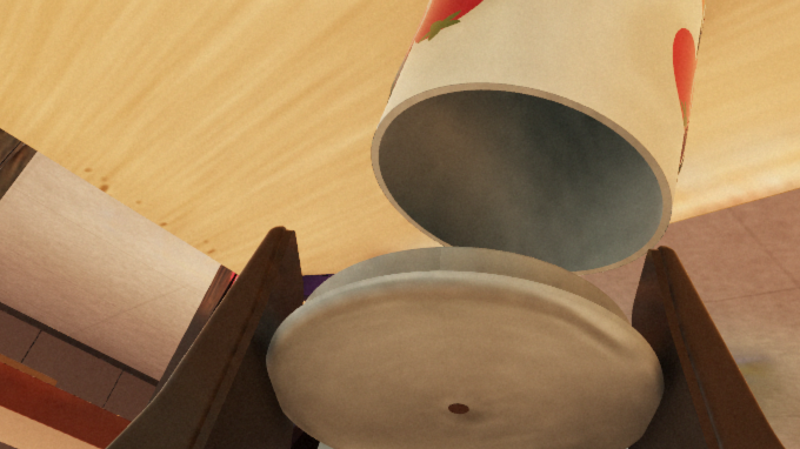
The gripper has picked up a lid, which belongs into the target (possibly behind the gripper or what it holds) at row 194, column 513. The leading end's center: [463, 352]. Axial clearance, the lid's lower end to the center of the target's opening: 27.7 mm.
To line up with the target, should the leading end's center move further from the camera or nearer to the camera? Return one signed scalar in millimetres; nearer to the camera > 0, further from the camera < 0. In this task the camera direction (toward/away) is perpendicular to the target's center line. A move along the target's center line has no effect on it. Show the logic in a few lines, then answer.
Leading end at [463, 352], target at [513, 194]
Gap along the axis ≈ 27.7 mm
Pushed straight in, it lands at [514, 179]
Its miss has a component of 14.9 px nearer to the camera
Scale that way ≈ 4.1 px/mm
Offset = 14.9 / 4.1 = 3.6 mm
=> -3.6
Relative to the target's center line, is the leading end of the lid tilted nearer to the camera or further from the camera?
Further
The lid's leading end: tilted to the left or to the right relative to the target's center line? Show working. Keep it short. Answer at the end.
Leading end at [463, 352]
10 mm back along its center line: [458, 427]
If it were straight, that would be at [440, 429]
The difference has a component of 16.6 px to the right
At about 8.67 px/mm, that's 16.6 / 8.67 = 1.9 mm
Its rear end leans asin(1.9 / 10) = 11° that way, so its leading end points to the left
=> Left
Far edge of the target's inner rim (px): [493, 262]
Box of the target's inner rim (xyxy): [378, 90, 662, 271]
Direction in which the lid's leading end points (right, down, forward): [0.09, -0.77, 0.63]
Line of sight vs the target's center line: 55°
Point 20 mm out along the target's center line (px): [479, 312]
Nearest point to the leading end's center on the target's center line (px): [464, 364]
